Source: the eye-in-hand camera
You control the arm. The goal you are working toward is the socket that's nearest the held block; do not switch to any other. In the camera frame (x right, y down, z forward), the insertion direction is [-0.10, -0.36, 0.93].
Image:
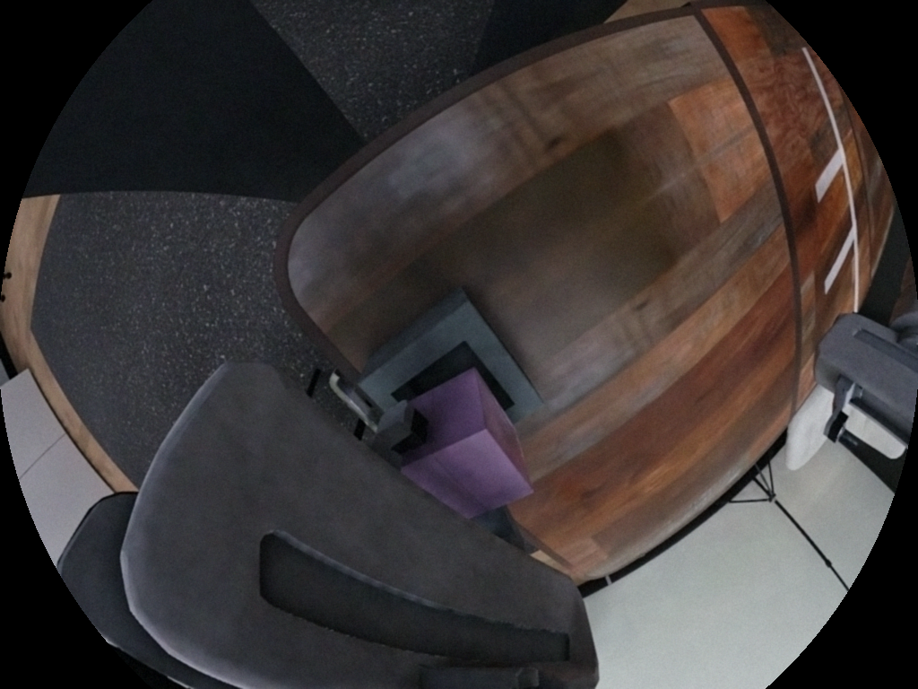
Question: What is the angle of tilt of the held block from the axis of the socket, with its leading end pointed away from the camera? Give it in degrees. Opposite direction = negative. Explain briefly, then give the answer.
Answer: Leading end at (457, 419)
30 mm back along its center line: (459, 456)
If it were straight, that would be at (463, 453)
The difference has a component of 2.7 px farther from the camera
At about 1.52 px/mm, that's 2.7 / 1.52 = 1.8 mm
Its tail end leans asin(1.8 / 30) = 3° that way, so its leading end points closer to the camera
So: -3
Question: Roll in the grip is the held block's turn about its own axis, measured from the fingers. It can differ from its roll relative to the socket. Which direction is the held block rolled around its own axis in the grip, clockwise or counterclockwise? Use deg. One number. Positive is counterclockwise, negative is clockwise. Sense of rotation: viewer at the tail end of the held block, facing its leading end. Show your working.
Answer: Across its leading end, its midline runs from (420, 436) to (496, 399)
Square in the fingers, that would run from (424, 440) to (493, 395)
So it's rolled about 8° clockwise
So: -8
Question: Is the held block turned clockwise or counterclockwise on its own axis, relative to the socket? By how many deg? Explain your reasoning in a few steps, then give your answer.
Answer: Across its leading end, its midline runs from (420, 436) to (496, 399)
Matched to the socket, that would run from (423, 439) to (494, 396)
So it's rolled about 6° clockwise
So: 6° clockwise
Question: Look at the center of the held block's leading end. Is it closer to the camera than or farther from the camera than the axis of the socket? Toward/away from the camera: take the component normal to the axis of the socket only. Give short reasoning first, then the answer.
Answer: Leading end at (457, 419), socket at (454, 399)
Gap along the axis ≈ 4.7 mm
Pushed straight in, it lands at (456, 414)
Its miss has a component of 14.7 px farther from the camera
Scale that way ≈ 1.48 px/mm
Offset = 14.7 / 1.48 = 9.9 mm
So: Farther
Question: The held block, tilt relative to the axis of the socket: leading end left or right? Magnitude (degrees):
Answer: 3° right
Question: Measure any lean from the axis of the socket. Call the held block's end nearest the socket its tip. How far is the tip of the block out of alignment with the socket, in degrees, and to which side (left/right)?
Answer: 3 degrees, right
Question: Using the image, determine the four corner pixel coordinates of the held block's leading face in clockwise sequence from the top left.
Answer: (395, 407), (474, 365), (515, 427), (443, 461)
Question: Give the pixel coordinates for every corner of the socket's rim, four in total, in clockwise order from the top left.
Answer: (390, 394), (464, 340), (515, 404), (445, 449)
